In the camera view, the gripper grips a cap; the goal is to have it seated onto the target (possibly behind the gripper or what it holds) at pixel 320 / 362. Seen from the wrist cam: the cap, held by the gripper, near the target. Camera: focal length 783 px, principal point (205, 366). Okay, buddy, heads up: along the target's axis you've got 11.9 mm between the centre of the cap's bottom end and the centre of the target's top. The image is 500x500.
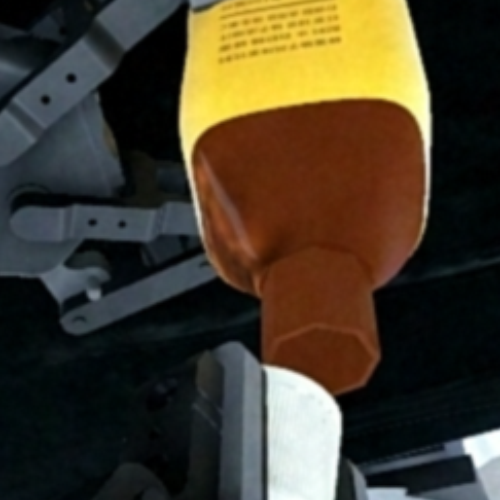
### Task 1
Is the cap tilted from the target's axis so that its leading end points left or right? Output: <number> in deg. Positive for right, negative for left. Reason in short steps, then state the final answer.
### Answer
Leading end at (264, 415)
10 mm back along its center line: (257, 457)
If it were straight, that would be at (265, 458)
The difference has a component of 7.8 px left
At about 5.47 px/mm, that's 7.8 / 5.47 = 1.4 mm
Its tail end leans asin(1.4 / 10) = 8° that way, so its leading end points right
So: +8
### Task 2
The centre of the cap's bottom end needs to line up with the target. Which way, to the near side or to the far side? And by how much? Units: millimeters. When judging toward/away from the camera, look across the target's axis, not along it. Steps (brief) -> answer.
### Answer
Leading end at (264, 415), target at (320, 362)
Gap along the axis ≈ 11.9 mm
Pushed straight on, it lands at (264, 368)
Its miss has a component of 3.2 px to the far side
Scale that way ≈ 3.27 px/mm
Offset = 3.2 / 3.27 = 1.0 mm
So: Near side, 1.0 mm
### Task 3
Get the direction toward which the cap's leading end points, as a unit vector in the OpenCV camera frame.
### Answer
[0.19, -0.74, 0.64]
